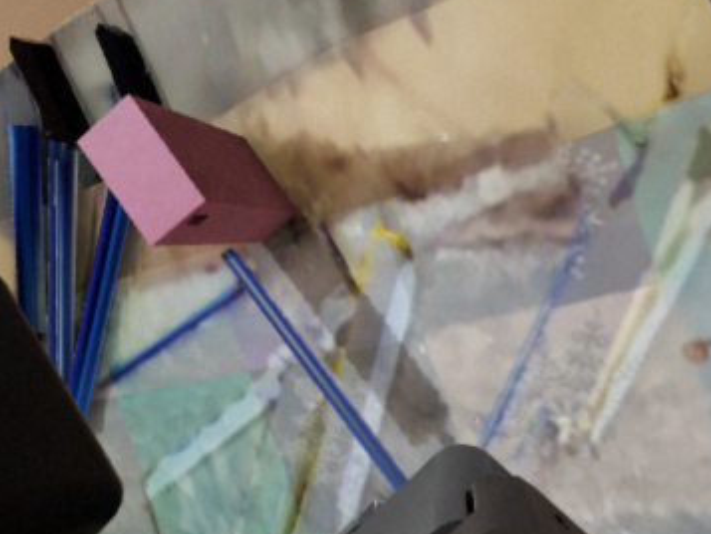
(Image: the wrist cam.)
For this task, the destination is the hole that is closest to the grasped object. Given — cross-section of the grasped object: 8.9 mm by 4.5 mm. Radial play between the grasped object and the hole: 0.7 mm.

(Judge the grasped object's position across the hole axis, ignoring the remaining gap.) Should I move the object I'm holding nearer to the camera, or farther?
I should move it nearer.
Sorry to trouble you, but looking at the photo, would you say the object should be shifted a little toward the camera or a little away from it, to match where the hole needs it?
toward
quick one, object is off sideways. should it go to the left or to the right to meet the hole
to the left
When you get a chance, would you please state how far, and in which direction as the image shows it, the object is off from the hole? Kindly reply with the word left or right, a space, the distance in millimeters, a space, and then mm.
right 2.1 mm
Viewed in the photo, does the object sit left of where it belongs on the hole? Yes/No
No
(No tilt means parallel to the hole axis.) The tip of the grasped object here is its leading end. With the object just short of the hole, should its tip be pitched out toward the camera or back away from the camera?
Out toward the camera
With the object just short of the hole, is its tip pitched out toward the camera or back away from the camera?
Back away from the camera
